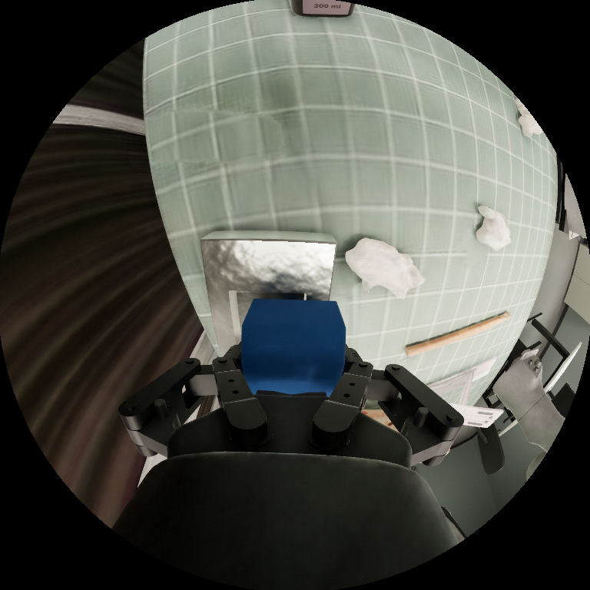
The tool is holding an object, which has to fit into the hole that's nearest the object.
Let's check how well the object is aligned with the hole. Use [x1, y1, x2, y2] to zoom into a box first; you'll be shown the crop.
[190, 200, 420, 430]
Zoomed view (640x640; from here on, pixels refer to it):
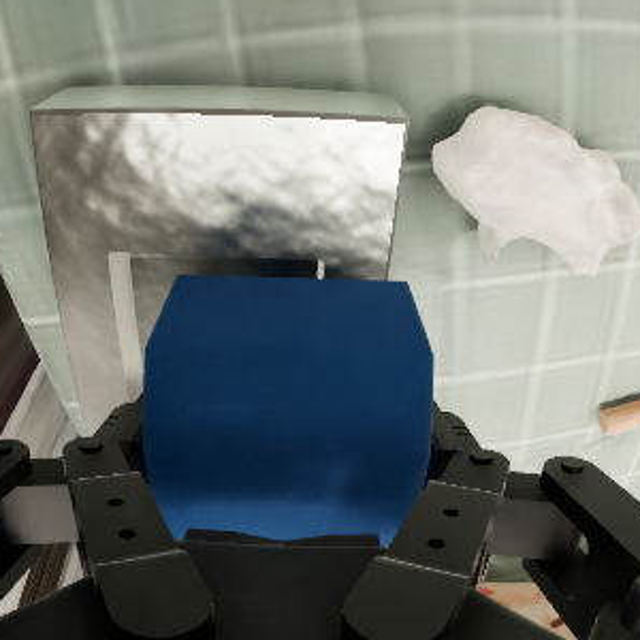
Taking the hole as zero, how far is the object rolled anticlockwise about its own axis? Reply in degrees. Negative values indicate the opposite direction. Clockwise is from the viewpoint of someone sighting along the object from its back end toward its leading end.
1.5
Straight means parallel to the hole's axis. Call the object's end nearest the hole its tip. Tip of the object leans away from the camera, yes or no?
Yes
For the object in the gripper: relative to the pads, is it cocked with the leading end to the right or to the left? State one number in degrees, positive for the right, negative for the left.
0.1
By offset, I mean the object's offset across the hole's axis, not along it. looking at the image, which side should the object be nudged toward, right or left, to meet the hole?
left
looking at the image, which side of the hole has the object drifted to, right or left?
right
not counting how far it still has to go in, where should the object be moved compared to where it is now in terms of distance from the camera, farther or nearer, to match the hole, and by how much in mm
farther, 6.6 mm
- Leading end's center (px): (289, 374)
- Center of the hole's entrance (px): (216, 344)
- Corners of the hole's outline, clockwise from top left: (107, 251), (324, 260), (310, 420), (130, 410)
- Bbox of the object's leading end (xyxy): [175, 274, 409, 453]
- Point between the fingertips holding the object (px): (287, 427)
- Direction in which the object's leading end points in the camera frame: [0.02, -0.42, 0.91]
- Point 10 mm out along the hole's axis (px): (212, 364)
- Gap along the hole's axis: 19.4 mm
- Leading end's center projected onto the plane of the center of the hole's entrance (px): (289, 335)
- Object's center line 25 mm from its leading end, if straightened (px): (289, 435)
